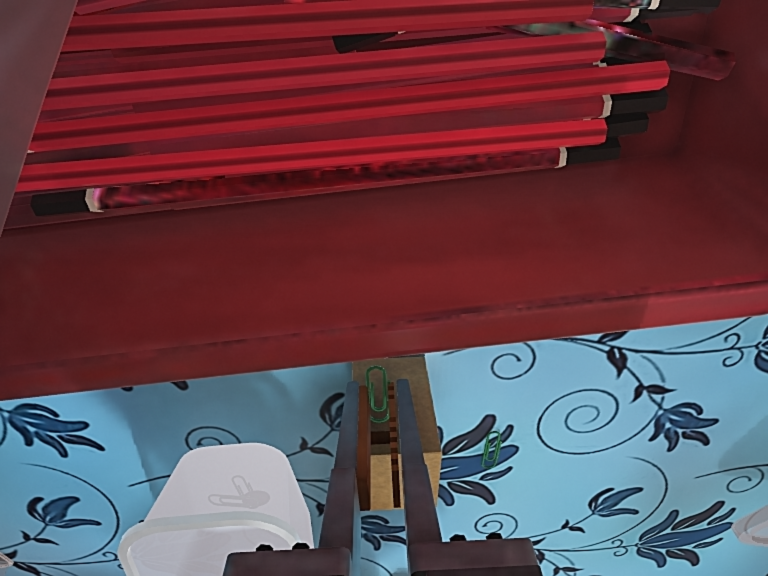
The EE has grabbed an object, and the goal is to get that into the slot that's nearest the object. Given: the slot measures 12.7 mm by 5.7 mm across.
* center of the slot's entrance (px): (380, 437)
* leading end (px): (379, 421)
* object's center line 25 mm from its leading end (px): (378, 375)
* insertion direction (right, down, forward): [0.00, 0.82, 0.57]
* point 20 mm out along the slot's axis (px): (380, 399)
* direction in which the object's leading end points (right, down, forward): [0.01, 0.78, 0.62]
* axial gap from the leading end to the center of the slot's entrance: 6 mm
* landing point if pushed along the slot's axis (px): (379, 433)

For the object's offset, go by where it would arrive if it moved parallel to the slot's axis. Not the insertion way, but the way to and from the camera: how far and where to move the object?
2 mm closer to the camera

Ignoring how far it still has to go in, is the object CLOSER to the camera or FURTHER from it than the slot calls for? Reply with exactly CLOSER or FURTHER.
FURTHER

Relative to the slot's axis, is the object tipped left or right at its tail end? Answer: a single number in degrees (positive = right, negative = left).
0

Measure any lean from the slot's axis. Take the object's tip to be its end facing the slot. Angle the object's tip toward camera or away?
toward

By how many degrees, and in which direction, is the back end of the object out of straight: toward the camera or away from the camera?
4°, toward the camera

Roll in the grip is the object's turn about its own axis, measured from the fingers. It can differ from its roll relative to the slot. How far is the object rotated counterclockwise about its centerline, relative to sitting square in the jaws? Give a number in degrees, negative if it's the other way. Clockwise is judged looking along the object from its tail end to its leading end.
-1
